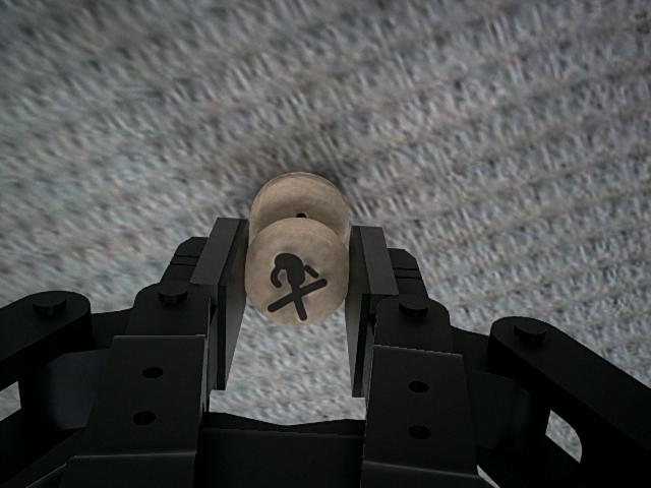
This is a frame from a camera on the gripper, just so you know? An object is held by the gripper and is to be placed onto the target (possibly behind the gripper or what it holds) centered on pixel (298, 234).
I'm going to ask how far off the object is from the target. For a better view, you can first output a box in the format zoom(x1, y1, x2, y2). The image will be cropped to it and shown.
zoom(230, 150, 430, 350)
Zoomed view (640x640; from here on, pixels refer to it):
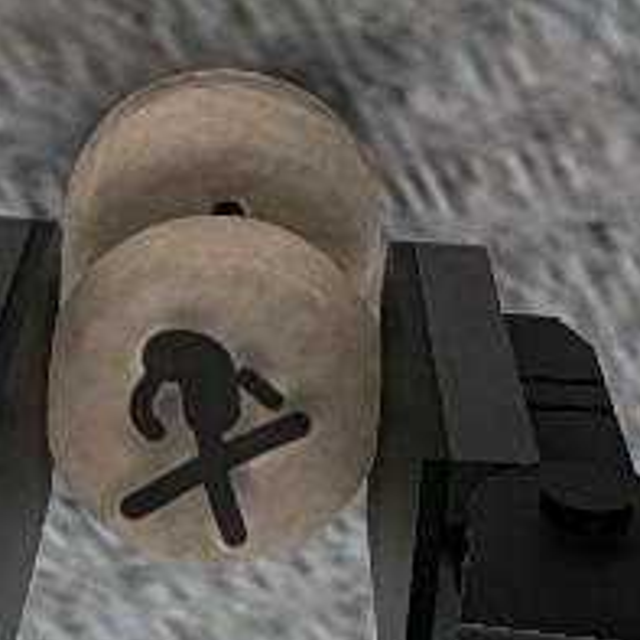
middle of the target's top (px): (219, 268)
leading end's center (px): (217, 360)
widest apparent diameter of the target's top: 302 px
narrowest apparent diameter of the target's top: 235 px
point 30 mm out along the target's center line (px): (197, 551)
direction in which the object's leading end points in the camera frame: [-0.01, -0.38, 0.92]
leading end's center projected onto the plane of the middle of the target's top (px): (224, 272)
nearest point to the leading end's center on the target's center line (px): (212, 356)
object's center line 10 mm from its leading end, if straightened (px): (210, 454)

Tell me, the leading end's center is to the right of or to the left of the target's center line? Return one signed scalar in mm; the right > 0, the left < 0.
0

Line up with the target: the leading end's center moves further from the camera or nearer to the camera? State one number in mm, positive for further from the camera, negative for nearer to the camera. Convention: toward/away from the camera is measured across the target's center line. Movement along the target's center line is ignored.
0

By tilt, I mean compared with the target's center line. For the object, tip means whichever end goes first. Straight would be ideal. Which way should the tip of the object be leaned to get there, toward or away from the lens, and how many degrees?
Toward the lens, 17.8°
